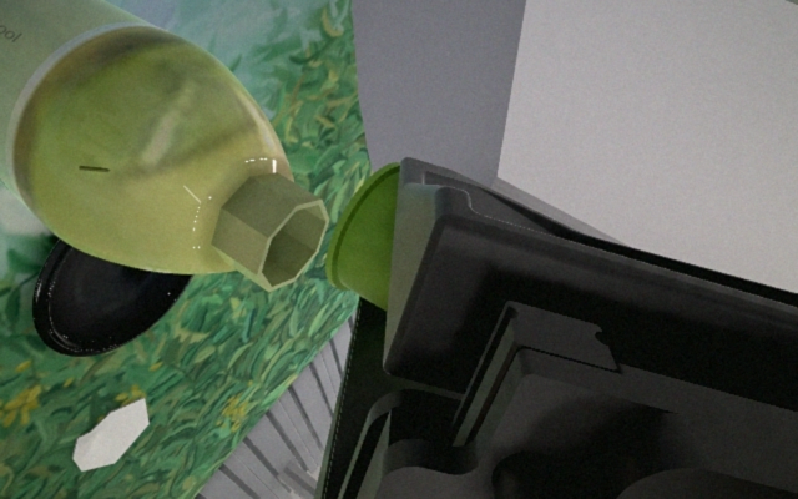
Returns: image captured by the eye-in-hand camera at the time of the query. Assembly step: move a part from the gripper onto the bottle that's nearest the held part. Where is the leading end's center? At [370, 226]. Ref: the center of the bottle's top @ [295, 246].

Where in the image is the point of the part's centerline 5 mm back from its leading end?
[388, 236]

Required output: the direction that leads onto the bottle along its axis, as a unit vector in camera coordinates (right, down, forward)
[-0.81, -0.49, 0.33]

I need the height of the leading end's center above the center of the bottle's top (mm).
17.3

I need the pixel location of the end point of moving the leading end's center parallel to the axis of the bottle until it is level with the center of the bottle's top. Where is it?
[314, 192]

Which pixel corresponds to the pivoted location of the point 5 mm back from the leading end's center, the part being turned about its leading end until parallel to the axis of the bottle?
[388, 236]

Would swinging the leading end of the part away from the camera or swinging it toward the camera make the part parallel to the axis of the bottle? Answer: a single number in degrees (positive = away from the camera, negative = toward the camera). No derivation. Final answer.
-1

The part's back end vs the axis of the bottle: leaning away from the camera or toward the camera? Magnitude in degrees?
1° toward

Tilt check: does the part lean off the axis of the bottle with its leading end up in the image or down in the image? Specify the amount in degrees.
1° down

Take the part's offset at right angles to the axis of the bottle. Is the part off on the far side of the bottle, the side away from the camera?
No

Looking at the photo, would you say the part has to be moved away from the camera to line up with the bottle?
Yes

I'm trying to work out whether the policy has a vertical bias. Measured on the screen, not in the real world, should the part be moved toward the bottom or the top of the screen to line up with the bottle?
Bottom

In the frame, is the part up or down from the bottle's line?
It's up from the line in the frame.

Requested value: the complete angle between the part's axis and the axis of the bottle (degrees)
1
